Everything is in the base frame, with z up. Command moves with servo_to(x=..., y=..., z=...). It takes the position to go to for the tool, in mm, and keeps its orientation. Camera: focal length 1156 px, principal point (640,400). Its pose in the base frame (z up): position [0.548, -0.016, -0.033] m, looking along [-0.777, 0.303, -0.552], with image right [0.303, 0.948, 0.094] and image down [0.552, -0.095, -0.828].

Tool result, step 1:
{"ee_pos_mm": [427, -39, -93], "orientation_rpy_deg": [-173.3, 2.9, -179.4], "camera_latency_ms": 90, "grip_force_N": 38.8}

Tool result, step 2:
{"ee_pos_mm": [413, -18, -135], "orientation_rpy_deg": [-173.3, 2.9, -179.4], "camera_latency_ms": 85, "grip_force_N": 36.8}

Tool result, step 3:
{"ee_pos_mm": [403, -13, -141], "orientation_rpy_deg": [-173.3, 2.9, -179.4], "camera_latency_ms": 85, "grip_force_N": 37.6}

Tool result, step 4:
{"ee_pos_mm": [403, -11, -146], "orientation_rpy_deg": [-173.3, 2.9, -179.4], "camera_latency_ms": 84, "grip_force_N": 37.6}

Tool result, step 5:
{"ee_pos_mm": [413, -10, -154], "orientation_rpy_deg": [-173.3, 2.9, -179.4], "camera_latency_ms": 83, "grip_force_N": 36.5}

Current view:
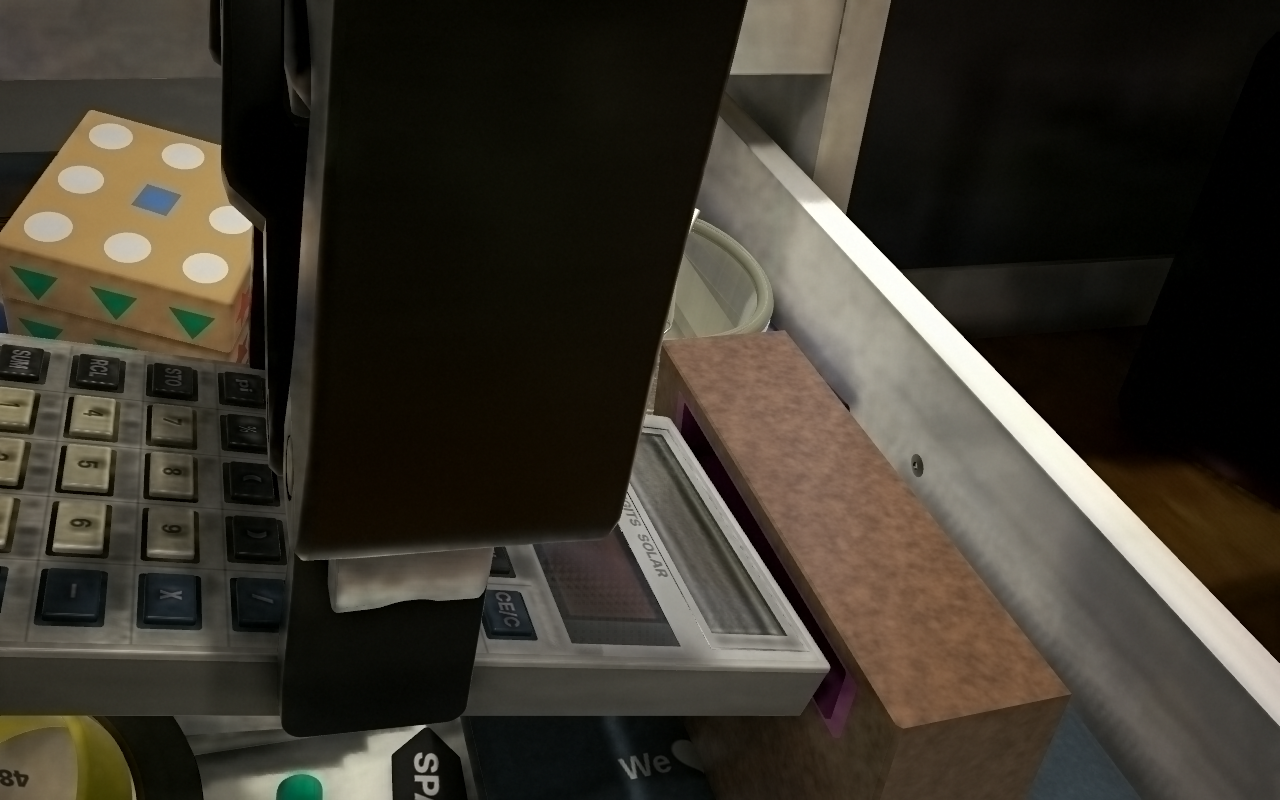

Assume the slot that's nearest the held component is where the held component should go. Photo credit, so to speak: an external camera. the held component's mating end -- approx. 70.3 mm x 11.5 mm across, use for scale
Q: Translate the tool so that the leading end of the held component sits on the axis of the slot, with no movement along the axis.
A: servo_to(x=413, y=-10, z=-154)

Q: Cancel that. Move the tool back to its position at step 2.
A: servo_to(x=413, y=-18, z=-135)
